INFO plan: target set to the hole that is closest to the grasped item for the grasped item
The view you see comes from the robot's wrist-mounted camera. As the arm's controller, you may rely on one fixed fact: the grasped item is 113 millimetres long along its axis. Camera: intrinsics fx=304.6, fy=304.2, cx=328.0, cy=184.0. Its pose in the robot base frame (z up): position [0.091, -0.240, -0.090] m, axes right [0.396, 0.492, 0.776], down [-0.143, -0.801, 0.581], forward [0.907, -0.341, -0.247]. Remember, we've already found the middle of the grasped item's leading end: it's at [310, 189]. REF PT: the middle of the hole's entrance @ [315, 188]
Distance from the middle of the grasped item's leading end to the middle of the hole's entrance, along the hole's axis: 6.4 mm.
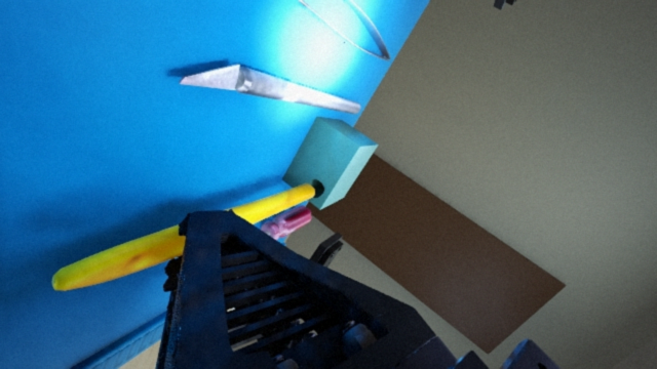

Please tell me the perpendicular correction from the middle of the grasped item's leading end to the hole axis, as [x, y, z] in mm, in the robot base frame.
[0.0, -0.3, 0.1]

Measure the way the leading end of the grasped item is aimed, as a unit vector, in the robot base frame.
[0.98, 0.15, 0.09]

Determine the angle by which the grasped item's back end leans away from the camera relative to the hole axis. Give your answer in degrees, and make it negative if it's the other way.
10

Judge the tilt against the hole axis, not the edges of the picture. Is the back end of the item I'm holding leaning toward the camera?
No.

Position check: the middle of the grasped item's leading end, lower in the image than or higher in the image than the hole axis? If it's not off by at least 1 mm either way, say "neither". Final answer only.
neither

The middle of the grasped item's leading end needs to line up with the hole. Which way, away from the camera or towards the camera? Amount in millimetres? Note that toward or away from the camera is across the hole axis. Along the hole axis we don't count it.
0.2 mm away

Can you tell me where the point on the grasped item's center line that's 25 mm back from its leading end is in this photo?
[280, 201]

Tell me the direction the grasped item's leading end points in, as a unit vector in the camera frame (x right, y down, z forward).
[0.54, -0.21, 0.82]

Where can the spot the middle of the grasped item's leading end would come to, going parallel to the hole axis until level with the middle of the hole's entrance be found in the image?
[315, 188]
